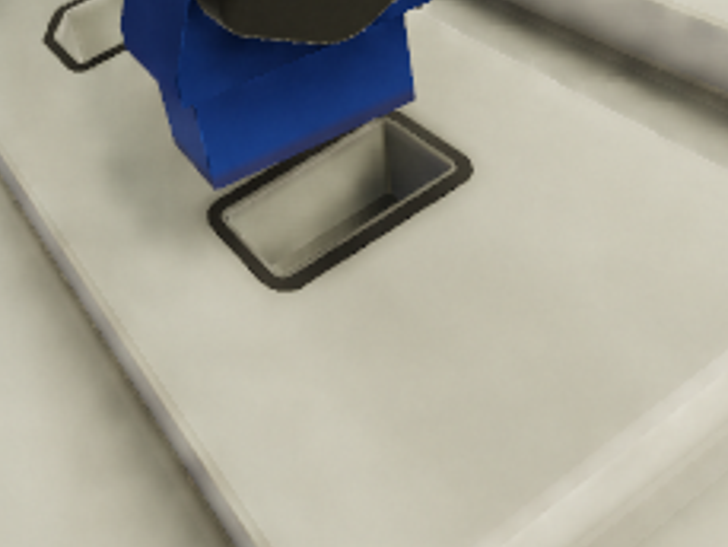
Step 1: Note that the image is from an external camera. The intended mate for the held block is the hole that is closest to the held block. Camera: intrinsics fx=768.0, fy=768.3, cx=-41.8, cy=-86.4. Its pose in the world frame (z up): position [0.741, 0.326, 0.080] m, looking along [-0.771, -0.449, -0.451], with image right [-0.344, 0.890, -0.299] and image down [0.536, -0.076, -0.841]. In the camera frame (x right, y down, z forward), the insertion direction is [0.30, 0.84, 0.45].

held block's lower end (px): [291, 122]
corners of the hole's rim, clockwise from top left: [223, 215], [383, 118], [452, 166], [281, 275]
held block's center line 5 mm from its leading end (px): [280, 72]
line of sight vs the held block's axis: 51°
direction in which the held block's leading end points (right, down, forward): [0.31, 0.89, 0.33]
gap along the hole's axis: 13.3 mm
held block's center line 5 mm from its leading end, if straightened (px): [284, 76]
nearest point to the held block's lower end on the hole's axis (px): [324, 85]
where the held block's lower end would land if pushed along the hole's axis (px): [306, 228]

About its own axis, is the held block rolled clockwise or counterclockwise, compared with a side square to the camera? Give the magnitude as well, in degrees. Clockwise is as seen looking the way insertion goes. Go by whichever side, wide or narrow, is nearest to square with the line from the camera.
counterclockwise, 28°

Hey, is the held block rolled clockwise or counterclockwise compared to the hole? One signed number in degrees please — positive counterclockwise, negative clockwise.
-6

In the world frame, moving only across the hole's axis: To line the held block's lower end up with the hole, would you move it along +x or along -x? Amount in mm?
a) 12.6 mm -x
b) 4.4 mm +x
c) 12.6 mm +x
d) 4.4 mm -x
d

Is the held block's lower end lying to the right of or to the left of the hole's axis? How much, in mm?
left, 2.9 mm

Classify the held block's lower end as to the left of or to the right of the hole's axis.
left

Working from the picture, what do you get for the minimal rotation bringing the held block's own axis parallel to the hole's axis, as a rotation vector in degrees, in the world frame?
[-3, 6, 0]

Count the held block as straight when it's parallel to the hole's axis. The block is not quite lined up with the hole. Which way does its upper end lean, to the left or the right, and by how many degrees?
To the left, 3°

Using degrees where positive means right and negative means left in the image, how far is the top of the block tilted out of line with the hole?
-3°

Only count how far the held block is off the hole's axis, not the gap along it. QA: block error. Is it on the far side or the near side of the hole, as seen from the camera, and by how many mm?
Near side, 4.2 mm

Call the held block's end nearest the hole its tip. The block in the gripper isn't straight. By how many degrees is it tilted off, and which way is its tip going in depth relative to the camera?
7°, tip toward the camera

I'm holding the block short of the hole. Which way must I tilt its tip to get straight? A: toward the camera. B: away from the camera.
B

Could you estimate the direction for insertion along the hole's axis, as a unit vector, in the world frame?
[0.00, 0.00, -1.00]
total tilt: 7°
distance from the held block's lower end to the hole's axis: 5.1 mm
